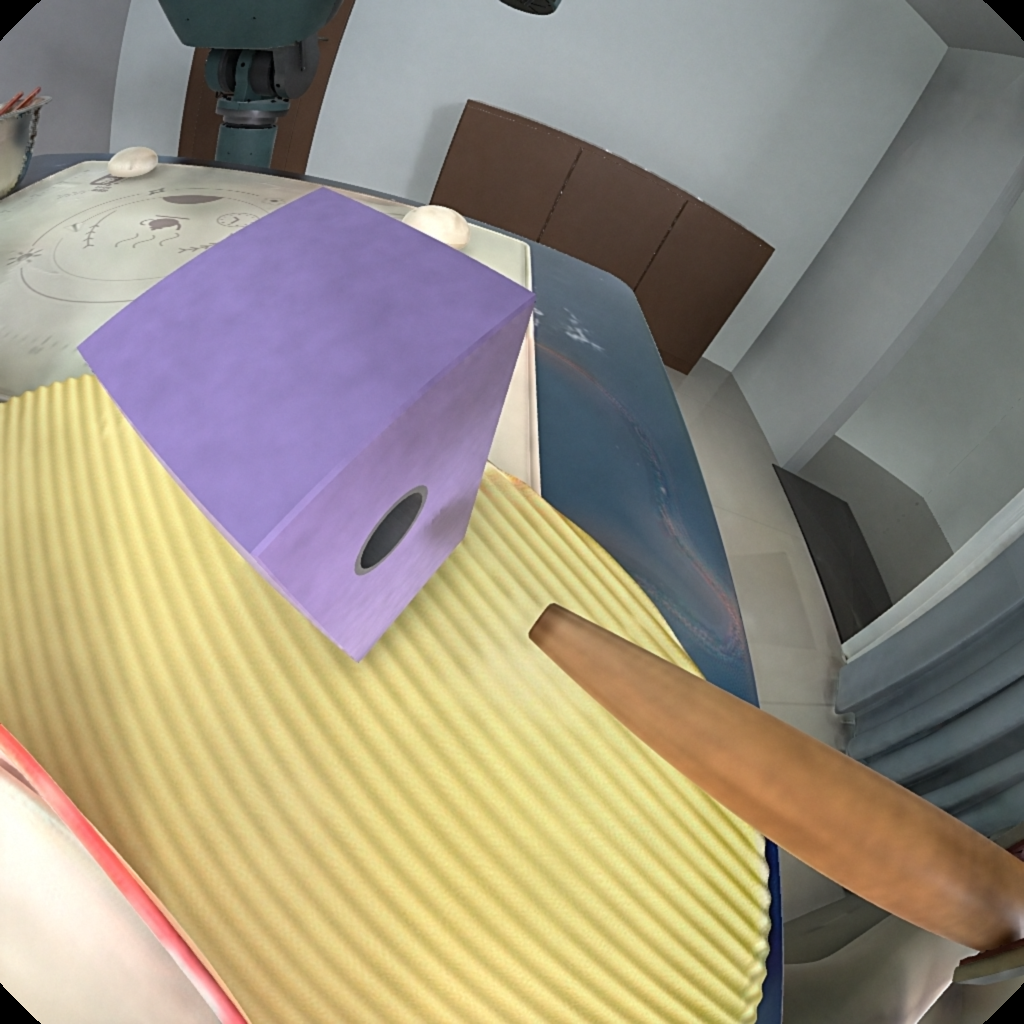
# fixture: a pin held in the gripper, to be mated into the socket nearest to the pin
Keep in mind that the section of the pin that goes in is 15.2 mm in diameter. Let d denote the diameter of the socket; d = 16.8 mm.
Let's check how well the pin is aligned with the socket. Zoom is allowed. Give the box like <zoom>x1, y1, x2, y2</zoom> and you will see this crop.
<zoom>180, 320, 690, 830</zoom>
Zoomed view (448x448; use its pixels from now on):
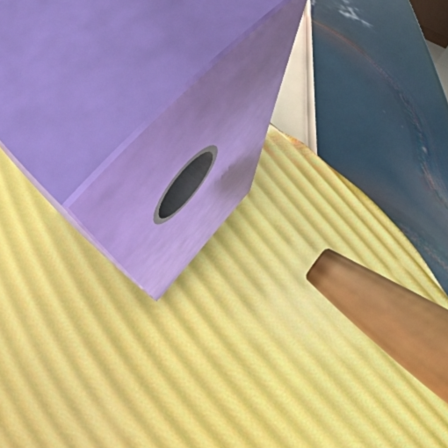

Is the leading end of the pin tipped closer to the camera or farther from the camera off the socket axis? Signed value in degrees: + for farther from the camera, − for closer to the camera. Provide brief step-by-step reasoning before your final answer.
If it were straight, the pin would be seen about 95° from end-on
It's seen about 87° from end-on
Its back end leans 95 - 87 = 8° closer to the camera, so its leading end points farther from the camera
So: +8

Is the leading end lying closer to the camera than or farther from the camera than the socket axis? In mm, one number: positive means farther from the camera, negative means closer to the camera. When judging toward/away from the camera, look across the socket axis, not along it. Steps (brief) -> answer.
Leading end at (315, 262), socket at (186, 185)
Gap along the axis ≈ 30.1 mm
Pushed straight in, it lands at (202, 176)
Its miss has a component of 7.4 px farther from the camera
Scale that way ≈ 1.24 px/mm
Offset = 7.4 / 1.24 = 6.0 mm
So: +6.0
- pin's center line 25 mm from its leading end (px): (411, 329)
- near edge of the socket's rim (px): (176, 178)
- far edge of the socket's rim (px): (194, 191)
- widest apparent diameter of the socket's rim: 83 px
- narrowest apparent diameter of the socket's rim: 22 px
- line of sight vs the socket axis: 74°
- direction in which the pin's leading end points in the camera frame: [-0.80, -0.56, 0.22]
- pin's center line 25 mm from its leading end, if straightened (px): (407, 328)
